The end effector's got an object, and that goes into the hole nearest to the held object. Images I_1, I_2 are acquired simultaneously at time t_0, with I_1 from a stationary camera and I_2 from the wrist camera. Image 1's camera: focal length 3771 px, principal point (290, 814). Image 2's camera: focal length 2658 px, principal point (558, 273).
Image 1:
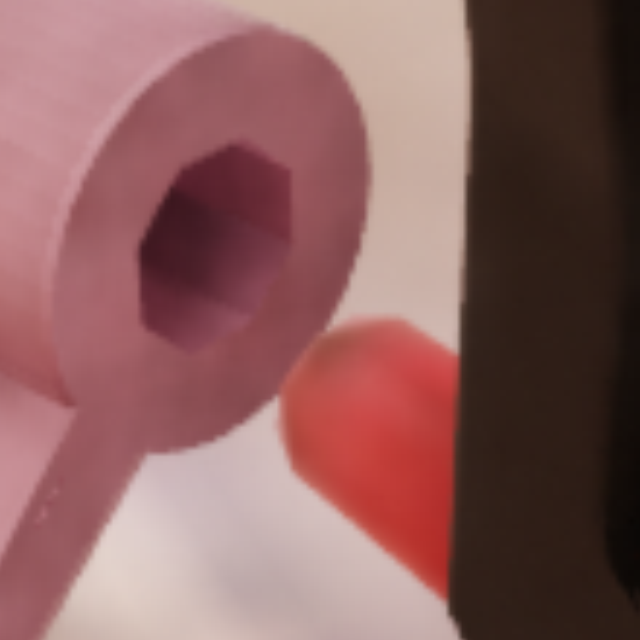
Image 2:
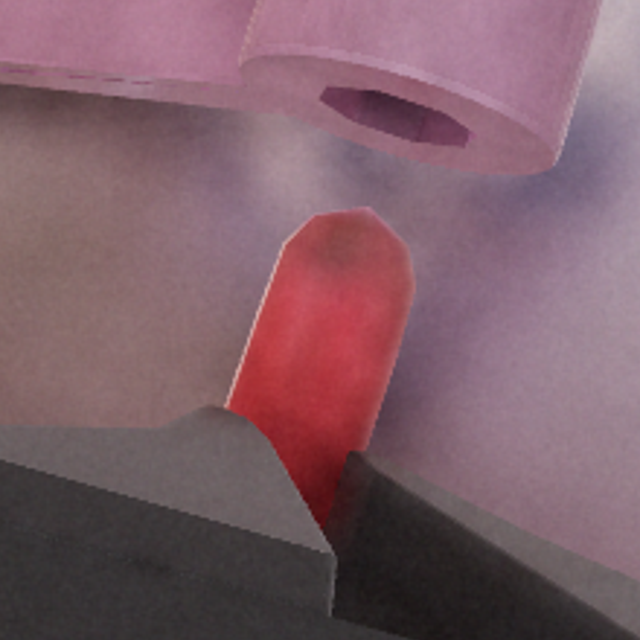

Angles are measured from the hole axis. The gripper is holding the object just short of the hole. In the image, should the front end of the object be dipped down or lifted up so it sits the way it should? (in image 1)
down
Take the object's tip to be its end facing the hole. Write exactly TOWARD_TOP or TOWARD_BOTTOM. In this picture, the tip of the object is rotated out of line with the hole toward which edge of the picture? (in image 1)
TOWARD_TOP
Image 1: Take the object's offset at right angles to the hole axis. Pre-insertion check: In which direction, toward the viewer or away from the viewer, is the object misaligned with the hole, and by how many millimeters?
Away from the viewer, 2.7 mm
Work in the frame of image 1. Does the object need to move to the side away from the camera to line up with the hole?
No
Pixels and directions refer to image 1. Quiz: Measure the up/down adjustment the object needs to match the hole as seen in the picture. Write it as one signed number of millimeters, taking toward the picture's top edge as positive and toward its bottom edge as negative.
+2.9 mm
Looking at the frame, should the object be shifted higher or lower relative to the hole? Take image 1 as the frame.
Higher
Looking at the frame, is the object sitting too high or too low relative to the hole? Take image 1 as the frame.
Too low
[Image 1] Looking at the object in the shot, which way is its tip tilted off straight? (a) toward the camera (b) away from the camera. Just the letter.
a
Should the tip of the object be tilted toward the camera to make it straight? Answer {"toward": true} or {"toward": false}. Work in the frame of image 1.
{"toward": false}
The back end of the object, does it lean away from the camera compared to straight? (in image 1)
Yes
